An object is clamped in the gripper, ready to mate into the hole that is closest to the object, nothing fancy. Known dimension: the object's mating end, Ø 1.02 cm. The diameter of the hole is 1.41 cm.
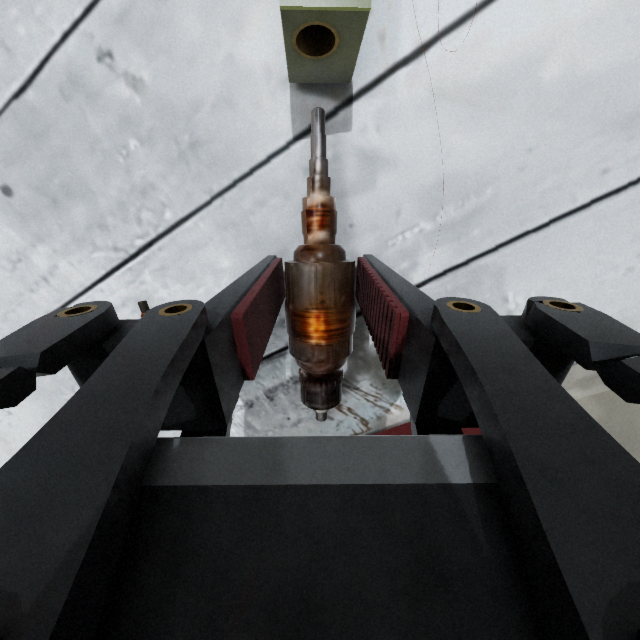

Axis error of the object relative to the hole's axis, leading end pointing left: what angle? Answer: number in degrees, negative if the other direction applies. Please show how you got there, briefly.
Leading end at (318, 110)
50 mm back along its center line: (319, 240)
If it were straight, that would be at (320, 240)
The difference has a component of 0.9 px left
At about 2.13 px/mm, that's 0.9 / 2.13 = 0.4 mm
Its tail end leans asin(0.4 / 50) = 0° that way
Final answer: 0
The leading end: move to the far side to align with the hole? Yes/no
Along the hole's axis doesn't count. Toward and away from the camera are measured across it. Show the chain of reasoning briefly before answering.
Leading end at (318, 110), hole at (315, 41)
Gap along the axis ≈ 17.0 mm
Pushed straight in, it lands at (317, 55)
Its miss has a component of 13.9 px to the far side
Scale that way ≈ 2.08 px/mm
Offset = 13.9 / 2.08 = 6.7 mm
Final answer: no
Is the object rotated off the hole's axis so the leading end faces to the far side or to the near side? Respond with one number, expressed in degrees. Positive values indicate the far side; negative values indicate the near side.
+1
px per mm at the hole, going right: 2.8
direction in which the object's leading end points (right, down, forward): [-0.01, -0.96, -0.30]
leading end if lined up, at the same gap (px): (316, 100)
